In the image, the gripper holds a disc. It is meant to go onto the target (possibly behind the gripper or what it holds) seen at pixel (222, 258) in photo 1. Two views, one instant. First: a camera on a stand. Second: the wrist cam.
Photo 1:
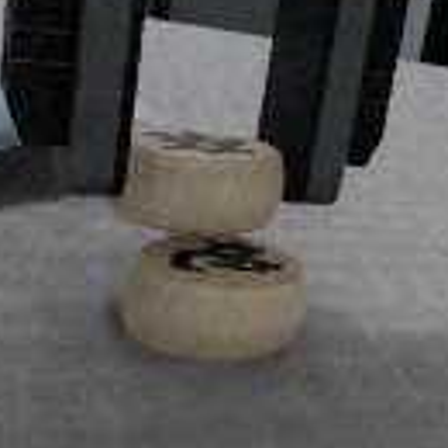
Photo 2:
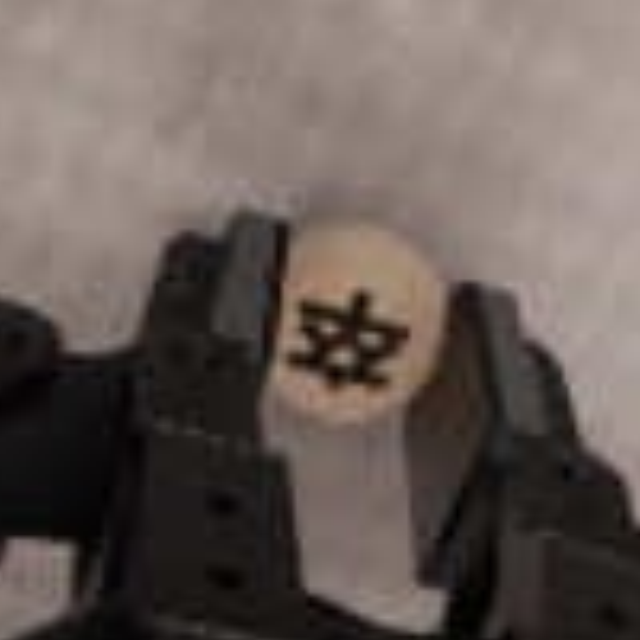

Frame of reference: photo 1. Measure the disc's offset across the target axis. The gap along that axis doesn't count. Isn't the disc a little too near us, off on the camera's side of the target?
No
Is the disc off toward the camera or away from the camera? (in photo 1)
away from the camera
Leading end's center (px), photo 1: (191, 212)
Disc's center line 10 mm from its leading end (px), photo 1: (200, 147)
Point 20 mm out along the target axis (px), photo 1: (244, 123)
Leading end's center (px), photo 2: (347, 302)
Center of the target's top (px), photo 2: (345, 351)
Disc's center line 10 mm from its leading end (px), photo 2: (347, 337)
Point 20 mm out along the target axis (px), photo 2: (346, 428)
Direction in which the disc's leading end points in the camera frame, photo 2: [0.05, -0.48, 0.88]
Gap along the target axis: 3.9 mm
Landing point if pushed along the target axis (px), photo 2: (346, 289)
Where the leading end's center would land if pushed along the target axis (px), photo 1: (187, 237)
